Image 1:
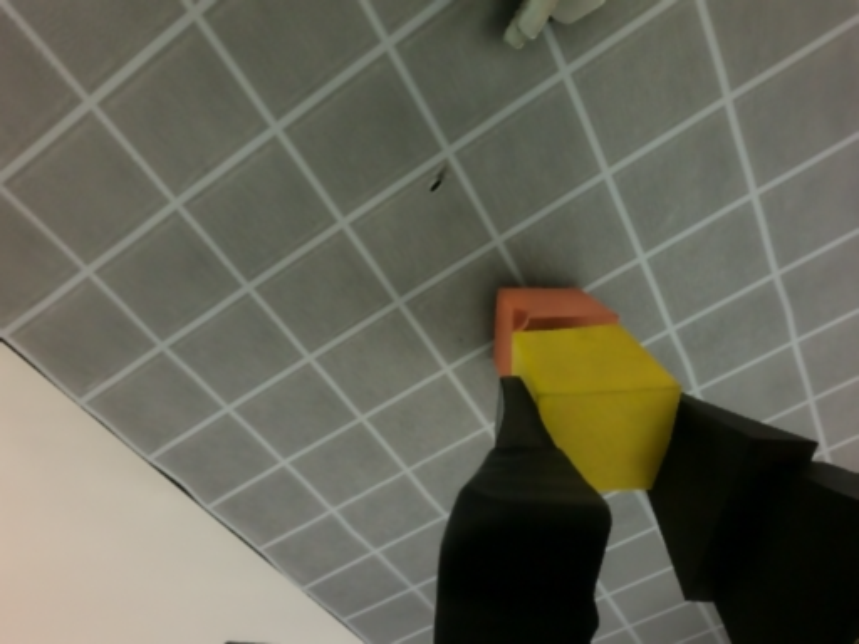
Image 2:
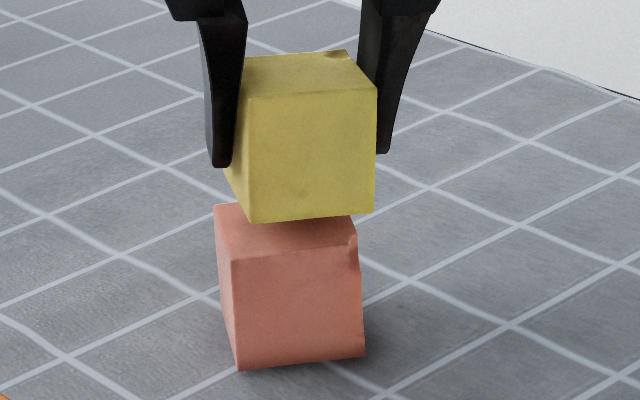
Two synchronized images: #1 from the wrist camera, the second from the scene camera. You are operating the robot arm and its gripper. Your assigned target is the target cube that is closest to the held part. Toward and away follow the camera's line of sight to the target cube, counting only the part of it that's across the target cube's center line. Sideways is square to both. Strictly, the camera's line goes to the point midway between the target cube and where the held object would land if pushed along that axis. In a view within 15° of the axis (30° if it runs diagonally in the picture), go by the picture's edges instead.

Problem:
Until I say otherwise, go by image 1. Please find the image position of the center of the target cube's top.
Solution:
(563, 362)

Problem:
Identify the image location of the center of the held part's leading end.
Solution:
(561, 373)

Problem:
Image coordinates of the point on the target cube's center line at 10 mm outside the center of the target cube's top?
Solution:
(574, 376)

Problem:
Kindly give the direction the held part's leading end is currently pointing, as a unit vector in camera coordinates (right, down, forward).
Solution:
[0.04, -0.40, 0.91]

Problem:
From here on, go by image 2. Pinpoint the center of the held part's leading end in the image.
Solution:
(297, 193)

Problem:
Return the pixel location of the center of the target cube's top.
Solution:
(285, 221)

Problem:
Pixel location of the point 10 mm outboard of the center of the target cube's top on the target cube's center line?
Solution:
(283, 188)

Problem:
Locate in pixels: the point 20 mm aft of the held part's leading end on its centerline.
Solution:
(299, 124)

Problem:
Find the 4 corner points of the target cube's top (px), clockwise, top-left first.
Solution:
(211, 202), (337, 186), (363, 242), (229, 260)

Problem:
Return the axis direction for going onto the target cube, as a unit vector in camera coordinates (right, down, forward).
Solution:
[0.05, 0.90, 0.44]

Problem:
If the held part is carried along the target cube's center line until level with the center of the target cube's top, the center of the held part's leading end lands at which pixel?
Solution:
(299, 220)

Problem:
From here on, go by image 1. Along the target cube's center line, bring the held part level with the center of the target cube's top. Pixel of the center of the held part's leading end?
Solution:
(553, 362)

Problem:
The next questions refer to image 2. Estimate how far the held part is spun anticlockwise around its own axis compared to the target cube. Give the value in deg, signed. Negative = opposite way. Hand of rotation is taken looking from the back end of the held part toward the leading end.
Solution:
4

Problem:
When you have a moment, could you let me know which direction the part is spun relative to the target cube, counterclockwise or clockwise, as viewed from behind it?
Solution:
Counterclockwise

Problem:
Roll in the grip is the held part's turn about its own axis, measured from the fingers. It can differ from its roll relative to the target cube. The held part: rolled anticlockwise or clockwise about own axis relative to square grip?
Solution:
anticlockwise

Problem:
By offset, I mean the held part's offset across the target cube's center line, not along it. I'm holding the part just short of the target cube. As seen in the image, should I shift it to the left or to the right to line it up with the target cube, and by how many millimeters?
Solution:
To the left, 3.6 mm

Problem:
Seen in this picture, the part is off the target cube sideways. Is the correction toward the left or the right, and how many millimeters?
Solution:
Toward the left, 3.6 mm

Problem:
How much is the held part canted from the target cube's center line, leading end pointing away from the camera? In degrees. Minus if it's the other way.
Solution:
-2

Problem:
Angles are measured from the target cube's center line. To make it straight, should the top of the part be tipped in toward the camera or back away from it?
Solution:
It should be tipped 2 degrees in toward the camera.

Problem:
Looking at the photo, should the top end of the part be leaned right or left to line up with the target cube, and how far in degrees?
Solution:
Left, 5°

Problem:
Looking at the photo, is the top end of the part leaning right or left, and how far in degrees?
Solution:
Right, 5°

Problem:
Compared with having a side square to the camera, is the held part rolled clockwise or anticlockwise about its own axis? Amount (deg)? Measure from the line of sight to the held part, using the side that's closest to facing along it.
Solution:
14° anticlockwise
